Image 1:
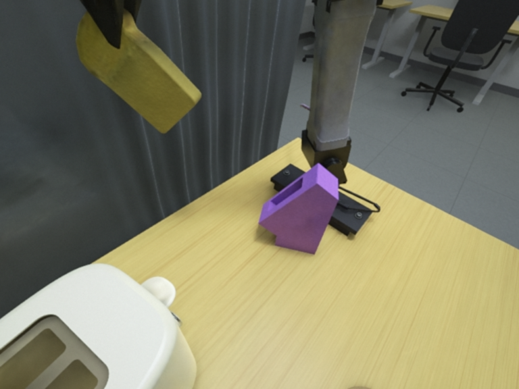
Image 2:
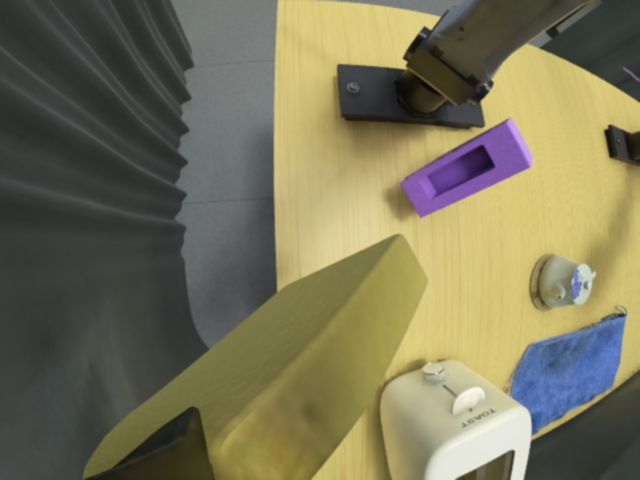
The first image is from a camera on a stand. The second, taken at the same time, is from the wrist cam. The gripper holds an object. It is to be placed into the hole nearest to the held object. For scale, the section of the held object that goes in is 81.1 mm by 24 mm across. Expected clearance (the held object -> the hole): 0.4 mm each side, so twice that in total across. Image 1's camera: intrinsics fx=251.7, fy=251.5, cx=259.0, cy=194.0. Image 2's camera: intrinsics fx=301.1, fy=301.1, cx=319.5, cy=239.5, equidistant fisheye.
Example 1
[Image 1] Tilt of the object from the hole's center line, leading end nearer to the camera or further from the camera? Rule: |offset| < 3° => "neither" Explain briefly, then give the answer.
If it were straight, the object would be seen about 95° from end-on
It's seen about 87° from end-on
Its rear end leans 95 - 87 = 8° nearer to the camera, so its leading end points further from the camera
Answer: Further
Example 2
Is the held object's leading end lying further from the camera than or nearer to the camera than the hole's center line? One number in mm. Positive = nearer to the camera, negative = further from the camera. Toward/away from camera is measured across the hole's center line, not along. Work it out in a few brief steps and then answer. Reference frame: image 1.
Image 1: leading end at (182, 116), hole at (284, 194)
Image 2: leading end at (348, 281), hole at (455, 173)
Let g be the gap along the axis, d the offset away from image 1's camera, and s the offset downward in image 1
s ≈ -4.9 mm
In image 1 it looks 173.7 mm out along the axis: 0.92 g + 0.39 d = 173.7
In image 2 it looks 2.9 mm across the axis (down is positive): -0.91 d + 0.41 s = 2.9
Solving: g = 191.1 mm, d = -5.4 mm
Answer: 5.4
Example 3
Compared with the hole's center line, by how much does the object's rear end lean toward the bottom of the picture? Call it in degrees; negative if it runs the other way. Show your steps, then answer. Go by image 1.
Leading end at (182, 116)
50 mm back along its center line: (151, 86)
If it were straight, that would be at (148, 91)
The difference has a component of 5.7 px toward the top of the picture
At about 0.78 px/mm, that's 5.7 / 0.78 = 7.3 mm
Its rear end leans asin(7.3 / 50) = 8° that way, so its leading end points toward the bottom of the picture
Answer: -8
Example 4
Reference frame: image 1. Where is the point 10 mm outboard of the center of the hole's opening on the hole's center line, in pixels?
(279, 191)
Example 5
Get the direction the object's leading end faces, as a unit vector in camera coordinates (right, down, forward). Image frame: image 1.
[0.65, 0.62, 0.45]
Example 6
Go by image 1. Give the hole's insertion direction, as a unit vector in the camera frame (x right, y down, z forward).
[0.78, 0.54, 0.31]
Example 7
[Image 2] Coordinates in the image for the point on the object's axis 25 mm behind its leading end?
(323, 310)
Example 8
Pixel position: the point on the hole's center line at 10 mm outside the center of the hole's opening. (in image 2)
(452, 176)
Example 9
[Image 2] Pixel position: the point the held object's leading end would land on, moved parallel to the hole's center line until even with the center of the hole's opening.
(461, 171)
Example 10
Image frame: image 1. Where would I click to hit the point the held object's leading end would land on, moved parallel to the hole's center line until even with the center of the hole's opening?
(287, 193)
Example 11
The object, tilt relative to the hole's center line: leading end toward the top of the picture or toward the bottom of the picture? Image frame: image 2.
Down
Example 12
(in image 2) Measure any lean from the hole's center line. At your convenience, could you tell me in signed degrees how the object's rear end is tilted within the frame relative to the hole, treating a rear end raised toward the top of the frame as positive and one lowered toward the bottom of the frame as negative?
+7°
